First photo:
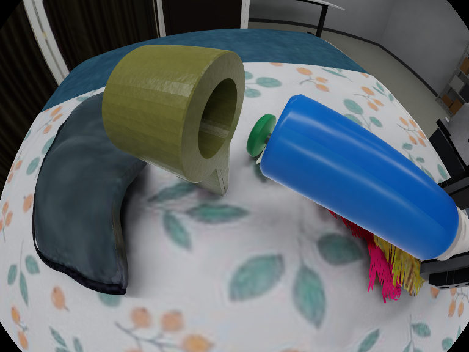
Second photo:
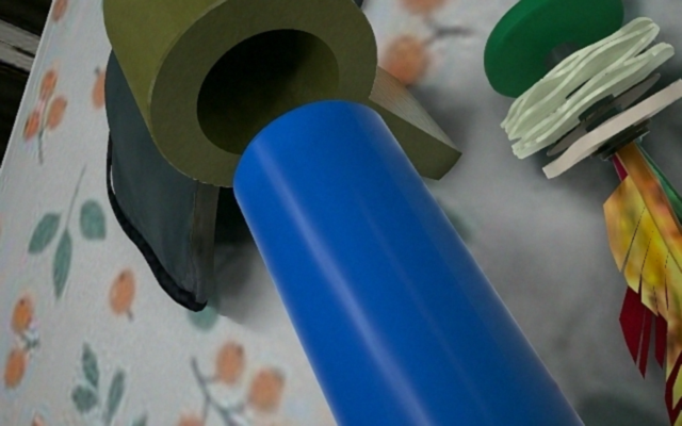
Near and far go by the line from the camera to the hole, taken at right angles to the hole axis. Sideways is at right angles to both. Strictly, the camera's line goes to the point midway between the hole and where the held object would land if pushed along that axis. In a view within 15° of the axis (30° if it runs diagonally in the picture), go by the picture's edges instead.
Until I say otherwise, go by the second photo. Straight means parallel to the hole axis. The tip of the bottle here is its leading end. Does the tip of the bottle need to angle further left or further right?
Further left
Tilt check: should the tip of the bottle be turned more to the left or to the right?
left
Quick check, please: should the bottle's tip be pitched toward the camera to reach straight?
No
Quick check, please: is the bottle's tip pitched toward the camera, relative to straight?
Yes
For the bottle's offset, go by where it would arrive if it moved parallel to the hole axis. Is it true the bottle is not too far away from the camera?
Yes
